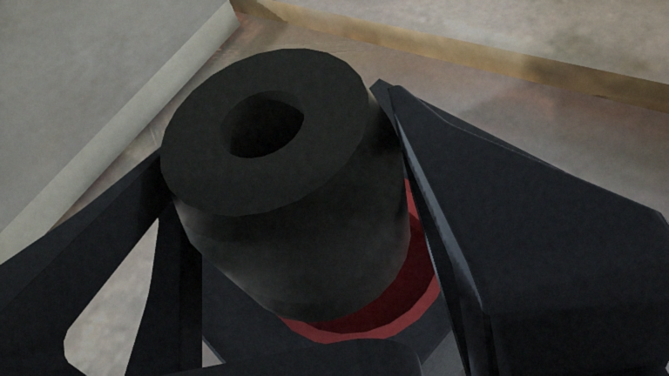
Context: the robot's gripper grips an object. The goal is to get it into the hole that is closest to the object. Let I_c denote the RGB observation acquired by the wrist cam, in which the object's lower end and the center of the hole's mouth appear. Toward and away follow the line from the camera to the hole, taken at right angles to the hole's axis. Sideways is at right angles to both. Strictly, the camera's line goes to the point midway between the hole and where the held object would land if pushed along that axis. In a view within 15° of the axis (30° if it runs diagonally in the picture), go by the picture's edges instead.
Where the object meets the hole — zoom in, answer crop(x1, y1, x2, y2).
crop(70, 16, 430, 376)
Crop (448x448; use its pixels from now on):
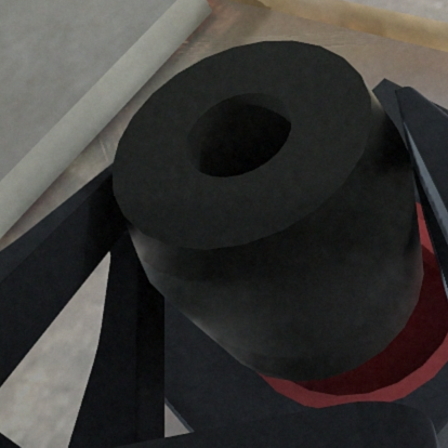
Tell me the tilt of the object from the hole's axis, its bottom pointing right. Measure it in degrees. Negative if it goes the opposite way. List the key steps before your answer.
Bottom at (312, 274)
30 mm back along its center line: (269, 192)
If it were straight, that would be at (268, 194)
The difference has a component of 1.6 px right
At about 5.56 px/mm, that's 1.6 / 5.56 = 0.3 mm
Its rear end leans asin(0.3 / 30) = 1° that way, so its bottom points left
=> -1
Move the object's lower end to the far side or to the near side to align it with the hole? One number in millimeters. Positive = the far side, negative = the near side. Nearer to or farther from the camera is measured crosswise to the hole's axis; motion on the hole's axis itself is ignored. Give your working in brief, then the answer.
Bottom at (312, 274), hole at (350, 290)
Gap along the axis ≈ 19.0 mm
Pushed straight in, it lands at (333, 312)
Its miss has a component of 11.8 px to the near side
Scale that way ≈ 3.61 px/mm
Offset = 11.8 / 3.61 = 3.3 mm
=> 3.3
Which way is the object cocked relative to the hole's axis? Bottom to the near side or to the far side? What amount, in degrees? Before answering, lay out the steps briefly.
Bottom at (312, 274)
30 mm back along its center line: (269, 192)
If it were straight, that would be at (268, 194)
The difference has a component of 1.5 px to the far side
At about 4.18 px/mm, that's 1.5 / 4.18 = 0.4 mm
Its rear end leans asin(0.4 / 30) = 1° that way, so its bottom points to the near side
=> 1° to the near side
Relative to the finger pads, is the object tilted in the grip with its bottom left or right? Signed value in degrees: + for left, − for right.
0
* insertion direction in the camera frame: [0.25, 0.56, 0.79]
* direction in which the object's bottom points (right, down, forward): [0.24, 0.57, 0.79]
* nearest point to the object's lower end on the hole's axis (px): (332, 250)
